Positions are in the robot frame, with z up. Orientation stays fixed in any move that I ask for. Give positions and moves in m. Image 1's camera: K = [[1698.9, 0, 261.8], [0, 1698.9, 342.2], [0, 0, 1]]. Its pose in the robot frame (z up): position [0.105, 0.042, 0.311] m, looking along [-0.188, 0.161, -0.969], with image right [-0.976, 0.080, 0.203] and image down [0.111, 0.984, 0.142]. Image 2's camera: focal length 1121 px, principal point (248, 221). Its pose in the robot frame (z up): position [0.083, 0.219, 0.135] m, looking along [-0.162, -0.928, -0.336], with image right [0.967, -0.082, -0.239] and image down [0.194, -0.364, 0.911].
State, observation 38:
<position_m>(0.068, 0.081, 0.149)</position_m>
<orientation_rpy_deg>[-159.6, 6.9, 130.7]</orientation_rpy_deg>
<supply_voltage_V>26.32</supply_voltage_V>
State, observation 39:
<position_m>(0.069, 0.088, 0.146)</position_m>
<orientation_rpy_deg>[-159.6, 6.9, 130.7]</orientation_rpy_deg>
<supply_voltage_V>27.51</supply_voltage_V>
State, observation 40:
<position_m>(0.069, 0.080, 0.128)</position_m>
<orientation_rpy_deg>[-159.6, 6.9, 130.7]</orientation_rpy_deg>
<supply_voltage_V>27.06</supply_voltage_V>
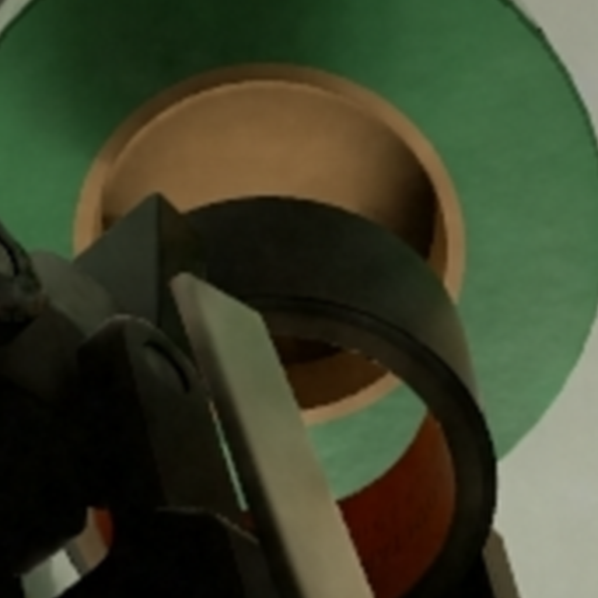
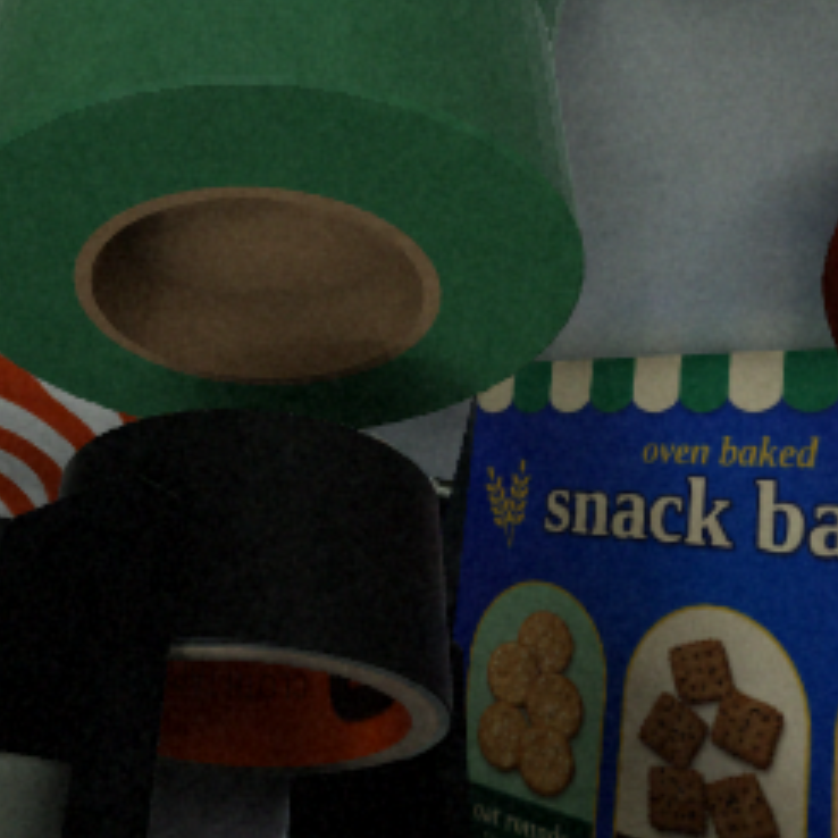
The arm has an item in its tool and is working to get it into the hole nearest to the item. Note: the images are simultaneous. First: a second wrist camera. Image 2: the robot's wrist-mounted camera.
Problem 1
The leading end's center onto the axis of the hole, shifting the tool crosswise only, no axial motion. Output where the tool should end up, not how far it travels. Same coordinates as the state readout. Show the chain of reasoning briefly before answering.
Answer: Now at (0.069, 0.080, 0.128)
Move by (0.000, -0.003, 0.001)
x: 0.069 + 0.000 = 0.069
y: 0.080 - 0.003 = 0.077
z: 0.128 + 0.001 = 0.129
Answer: (0.069, 0.077, 0.129)
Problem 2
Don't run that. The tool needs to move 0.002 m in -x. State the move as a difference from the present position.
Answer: (-0.002, 0.000, 0.000)
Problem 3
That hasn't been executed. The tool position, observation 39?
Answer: (0.069, 0.088, 0.146)
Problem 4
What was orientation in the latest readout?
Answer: [-159.6, 6.9, 130.7]
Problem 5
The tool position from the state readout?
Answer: (0.069, 0.080, 0.128)
